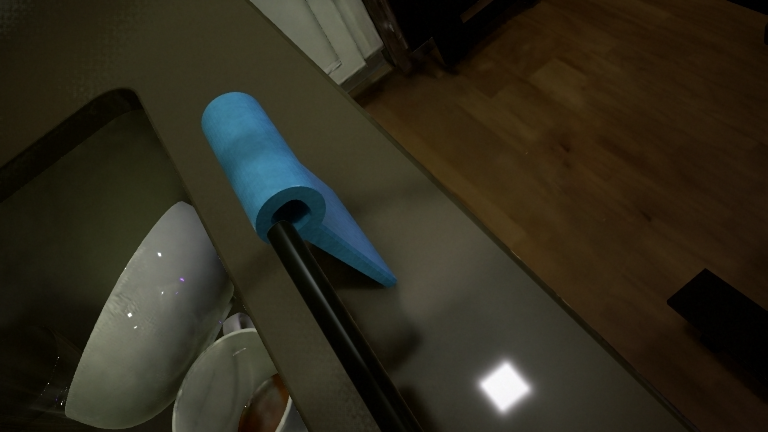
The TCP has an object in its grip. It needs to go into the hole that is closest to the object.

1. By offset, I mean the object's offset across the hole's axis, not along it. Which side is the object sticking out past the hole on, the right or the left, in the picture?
left
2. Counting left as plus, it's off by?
5 mm
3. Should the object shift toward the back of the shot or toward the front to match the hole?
Toward the back
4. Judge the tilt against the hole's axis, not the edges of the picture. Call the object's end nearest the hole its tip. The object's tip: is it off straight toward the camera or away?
Toward, by 6.1°.
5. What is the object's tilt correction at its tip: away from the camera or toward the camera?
The tip needs 6.1° away from the camera.
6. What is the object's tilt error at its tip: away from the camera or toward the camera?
The tip is off by 6.1° toward the camera.
